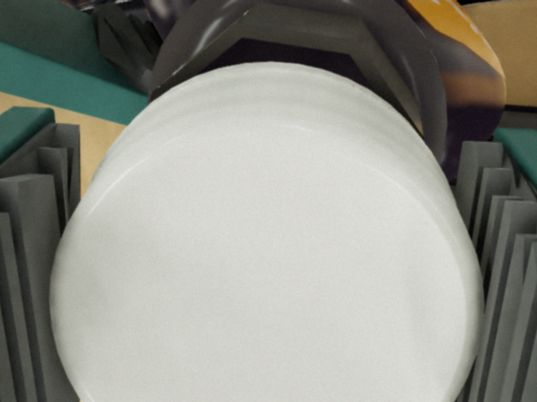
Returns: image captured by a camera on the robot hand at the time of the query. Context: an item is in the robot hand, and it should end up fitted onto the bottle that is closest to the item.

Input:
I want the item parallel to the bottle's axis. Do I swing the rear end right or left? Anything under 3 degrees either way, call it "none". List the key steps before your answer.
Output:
Leading end at (271, 243)
10 mm back along its center line: (269, 287)
If it were straight, that would be at (257, 286)
The difference has a component of 11.9 px right
At about 10.78 px/mm, that's 11.9 / 10.78 = 1.1 mm
Its rear end leans asin(1.1 / 10) = 6° that way, so its leading end points left
Final answer: left
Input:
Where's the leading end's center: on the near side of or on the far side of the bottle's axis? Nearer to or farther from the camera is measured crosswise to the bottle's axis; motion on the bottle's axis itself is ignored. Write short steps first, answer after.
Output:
Leading end at (271, 243), bottle at (280, 170)
Gap along the axis ≈ 7.7 mm
Pushed straight on, it lands at (280, 215)
Its miss has a component of 42.1 px to the far side
Scale that way ≈ 8.45 px/mm
Offset = 42.1 / 8.45 = 5.0 mm
Final answer: far side
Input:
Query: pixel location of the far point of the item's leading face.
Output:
(221, 381)
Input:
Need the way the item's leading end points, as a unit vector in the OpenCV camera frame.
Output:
[0.00, -0.49, 0.87]
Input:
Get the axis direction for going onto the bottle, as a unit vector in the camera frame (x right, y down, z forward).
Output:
[0.11, -0.48, 0.87]
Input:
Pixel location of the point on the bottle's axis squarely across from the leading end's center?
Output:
(271, 195)
